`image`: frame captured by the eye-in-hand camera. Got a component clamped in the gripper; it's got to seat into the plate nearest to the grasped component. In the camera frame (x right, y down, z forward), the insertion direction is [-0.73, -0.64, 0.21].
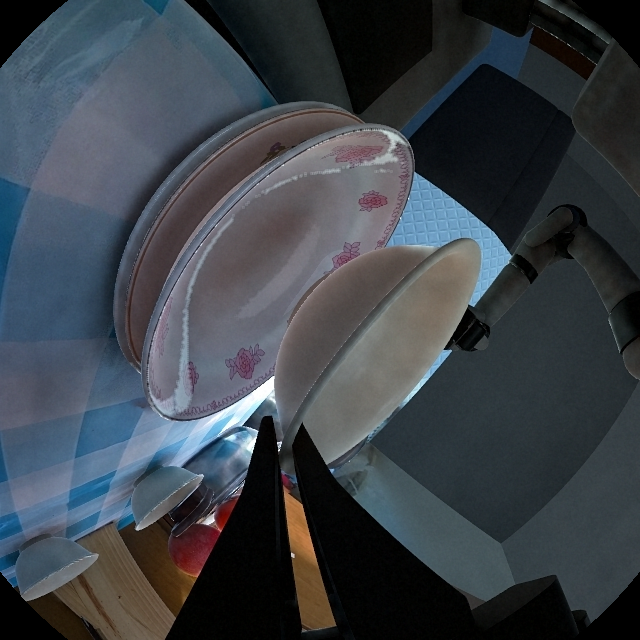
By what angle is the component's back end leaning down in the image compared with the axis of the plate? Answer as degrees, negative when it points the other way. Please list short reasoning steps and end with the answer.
Leading end at (328, 314)
30 mm back along its center line: (376, 354)
If it were straight, that would be at (378, 357)
The difference has a component of 1.2 px up in the image
At about 2.33 px/mm, that's 1.2 / 2.33 = 0.5 mm
Its back end leans asin(0.5 / 30) = 1° that way, so its leading end points down in the image
=> -1
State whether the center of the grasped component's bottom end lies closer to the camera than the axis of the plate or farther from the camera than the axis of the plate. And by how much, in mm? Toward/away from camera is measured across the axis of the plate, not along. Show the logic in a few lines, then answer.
Leading end at (328, 314), plate at (304, 298)
Gap along the axis ≈ 16.6 mm
Pushed straight in, it lands at (302, 291)
Its miss has a component of 6.1 px closer to the camera
Scale that way ≈ 0.63 px/mm
Offset = 6.1 / 0.63 = 9.7 mm
=> closer, 9.7 mm
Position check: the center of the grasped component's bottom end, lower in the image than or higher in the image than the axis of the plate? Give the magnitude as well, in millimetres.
higher, 1.9 mm
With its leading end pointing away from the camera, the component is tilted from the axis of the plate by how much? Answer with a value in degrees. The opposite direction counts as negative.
19
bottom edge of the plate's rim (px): (207, 415)
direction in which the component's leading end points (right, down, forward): [-0.65, -0.56, 0.52]
